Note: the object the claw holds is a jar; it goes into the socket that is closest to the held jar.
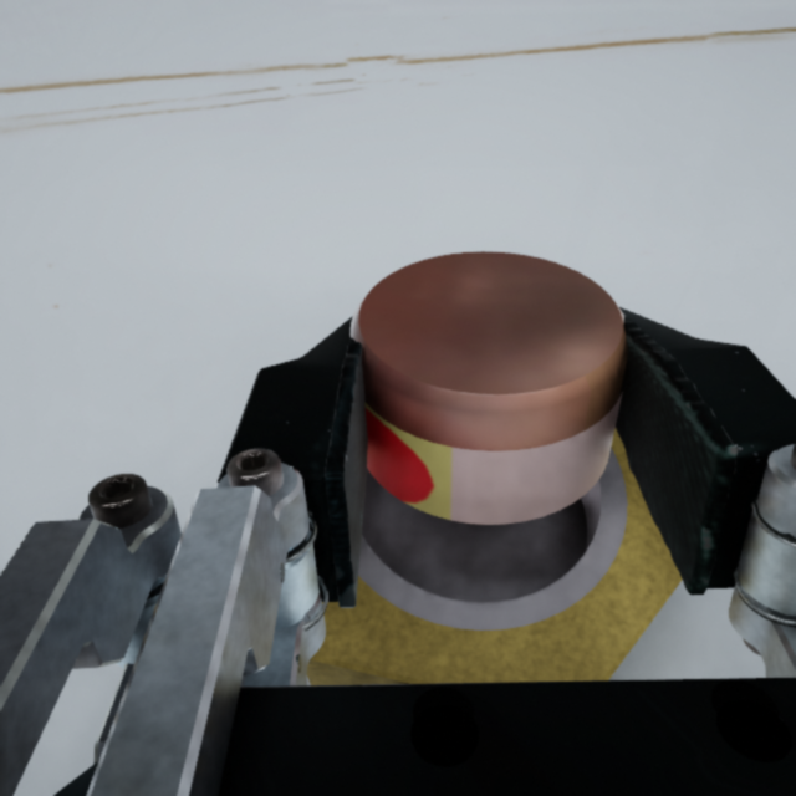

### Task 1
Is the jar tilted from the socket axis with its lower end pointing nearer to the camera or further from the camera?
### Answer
Nearer
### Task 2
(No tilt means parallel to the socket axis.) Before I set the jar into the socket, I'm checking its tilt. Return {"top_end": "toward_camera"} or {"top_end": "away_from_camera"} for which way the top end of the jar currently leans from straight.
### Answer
{"top_end": "away_from_camera"}
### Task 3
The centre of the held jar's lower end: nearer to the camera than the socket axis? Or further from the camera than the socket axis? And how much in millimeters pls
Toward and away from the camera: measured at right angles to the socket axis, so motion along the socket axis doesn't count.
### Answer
Further, 6 mm
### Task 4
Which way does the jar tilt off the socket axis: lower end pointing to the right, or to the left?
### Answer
Right
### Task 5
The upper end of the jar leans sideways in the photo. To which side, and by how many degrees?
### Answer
Left, 3°
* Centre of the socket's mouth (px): (474,482)
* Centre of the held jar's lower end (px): (481,435)
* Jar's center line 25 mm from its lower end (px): (487,321)
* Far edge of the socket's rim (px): (487,387)
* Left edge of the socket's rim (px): (353,464)
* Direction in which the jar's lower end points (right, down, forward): [0.03, 0.78, 0.63]
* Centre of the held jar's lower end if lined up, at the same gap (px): (477,460)
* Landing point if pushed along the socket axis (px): (478,457)
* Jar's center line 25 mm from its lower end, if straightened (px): (493,344)
